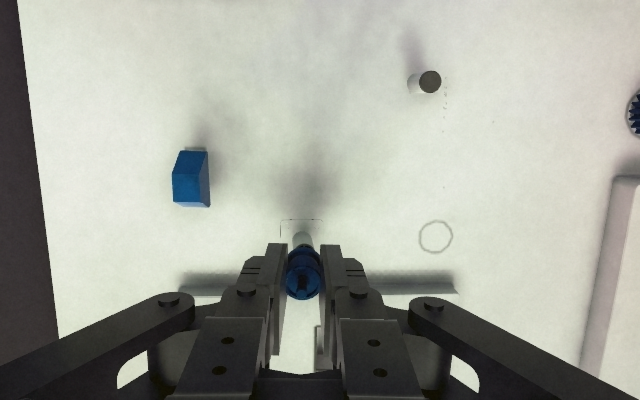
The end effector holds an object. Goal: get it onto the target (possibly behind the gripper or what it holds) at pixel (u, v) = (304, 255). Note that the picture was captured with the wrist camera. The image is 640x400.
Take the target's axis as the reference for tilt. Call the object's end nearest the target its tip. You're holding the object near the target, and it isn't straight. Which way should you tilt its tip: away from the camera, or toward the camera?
away
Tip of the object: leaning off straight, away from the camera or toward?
Toward
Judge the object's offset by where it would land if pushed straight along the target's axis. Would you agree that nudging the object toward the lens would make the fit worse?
No
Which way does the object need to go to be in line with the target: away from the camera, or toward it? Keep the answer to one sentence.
It needs to go toward the camera.
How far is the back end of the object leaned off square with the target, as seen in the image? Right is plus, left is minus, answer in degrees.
-4°
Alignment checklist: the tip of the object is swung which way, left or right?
right
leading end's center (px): (303, 263)
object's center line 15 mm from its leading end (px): (303, 282)
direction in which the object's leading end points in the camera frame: [-0.02, -0.30, 0.95]
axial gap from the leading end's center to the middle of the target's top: 2 mm
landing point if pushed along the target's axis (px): (303, 262)
